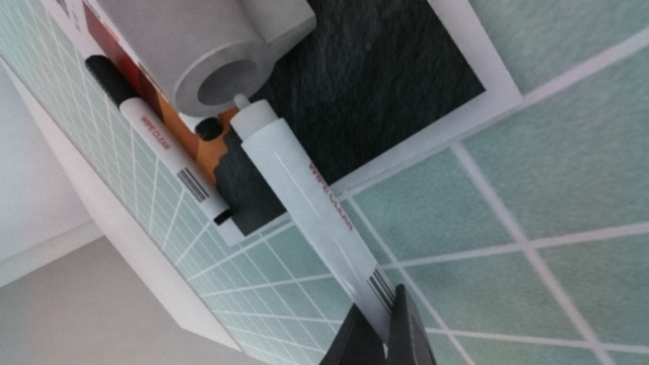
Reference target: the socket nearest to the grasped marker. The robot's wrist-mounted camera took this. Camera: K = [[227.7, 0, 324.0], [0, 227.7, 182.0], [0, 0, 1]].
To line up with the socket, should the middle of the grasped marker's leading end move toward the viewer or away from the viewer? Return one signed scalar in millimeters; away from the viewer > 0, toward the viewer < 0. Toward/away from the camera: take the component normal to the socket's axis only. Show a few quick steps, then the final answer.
Leading end at (236, 94), socket at (229, 84)
Gap along the axis ≈ 1.9 mm
Pushed straight in, it lands at (232, 89)
Its miss has a component of 5.6 px away from the viewer
Scale that way ≈ 1.66 px/mm
Offset = 5.6 / 1.66 = 3.4 mm
=> -3.4

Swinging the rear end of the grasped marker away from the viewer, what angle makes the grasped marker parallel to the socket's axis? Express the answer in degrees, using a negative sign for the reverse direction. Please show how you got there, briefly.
Leading end at (236, 94)
50 mm back along its center line: (325, 223)
If it were straight, that would be at (330, 226)
The difference has a component of 4.4 px away from the viewer
At about 0.73 px/mm, that's 4.4 / 0.73 = 6.0 mm
Its rear end leans asin(6.0 / 50) = 7° that way, so its leading end points toward the viewer
=> -7

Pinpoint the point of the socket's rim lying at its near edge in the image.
(218, 68)

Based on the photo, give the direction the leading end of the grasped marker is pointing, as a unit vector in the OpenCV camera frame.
[-0.54, -0.82, -0.20]

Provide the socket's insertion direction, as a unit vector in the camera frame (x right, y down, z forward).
[-0.57, -0.82, -0.08]

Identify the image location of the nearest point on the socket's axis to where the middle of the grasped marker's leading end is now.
(233, 90)

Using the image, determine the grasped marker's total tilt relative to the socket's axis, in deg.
7°
